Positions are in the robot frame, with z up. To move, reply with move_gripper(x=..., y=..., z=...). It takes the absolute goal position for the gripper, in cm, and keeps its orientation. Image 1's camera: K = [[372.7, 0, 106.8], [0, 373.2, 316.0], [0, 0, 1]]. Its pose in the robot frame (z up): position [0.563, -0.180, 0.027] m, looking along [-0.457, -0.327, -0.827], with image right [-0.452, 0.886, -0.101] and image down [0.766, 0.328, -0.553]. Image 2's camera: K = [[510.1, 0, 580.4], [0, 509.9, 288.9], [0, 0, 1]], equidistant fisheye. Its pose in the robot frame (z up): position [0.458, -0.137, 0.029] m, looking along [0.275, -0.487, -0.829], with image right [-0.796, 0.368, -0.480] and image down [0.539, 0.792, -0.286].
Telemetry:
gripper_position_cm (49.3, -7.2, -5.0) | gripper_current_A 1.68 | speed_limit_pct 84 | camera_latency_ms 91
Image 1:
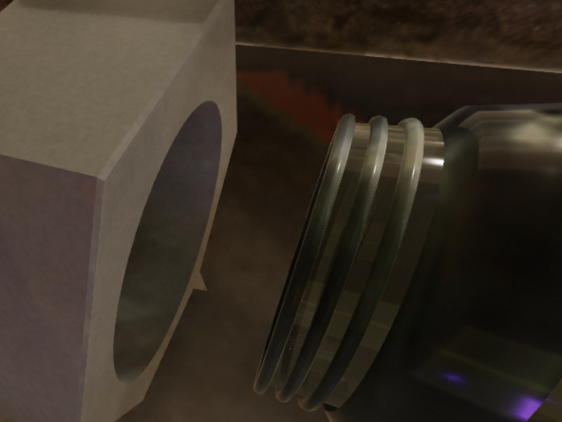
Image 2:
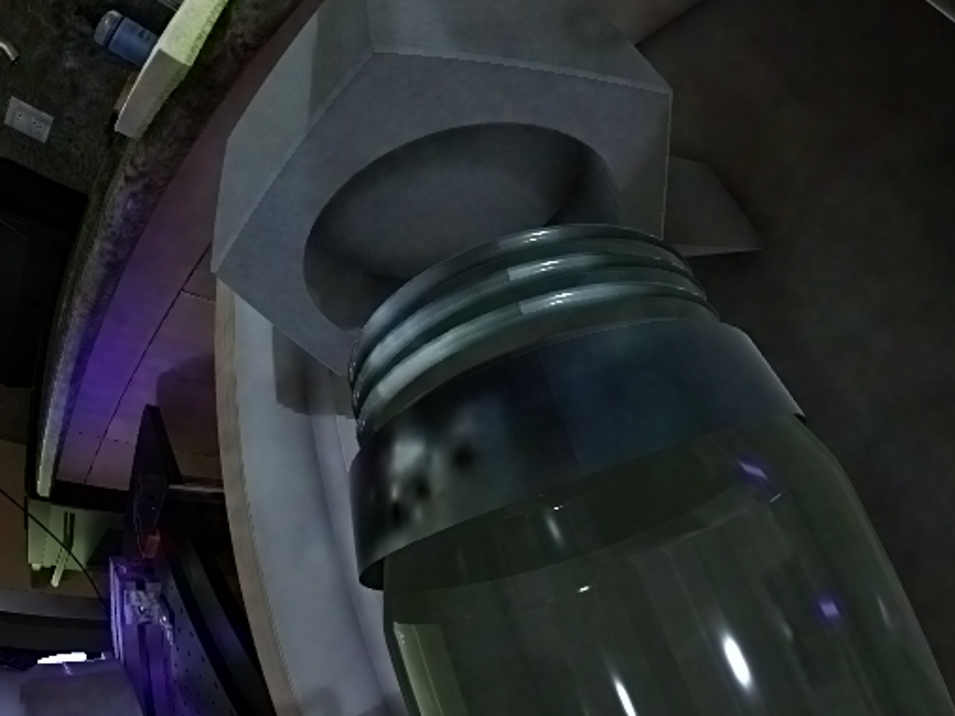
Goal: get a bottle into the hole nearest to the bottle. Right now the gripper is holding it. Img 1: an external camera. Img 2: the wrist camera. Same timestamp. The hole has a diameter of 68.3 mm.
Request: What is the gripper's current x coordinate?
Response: 49.3
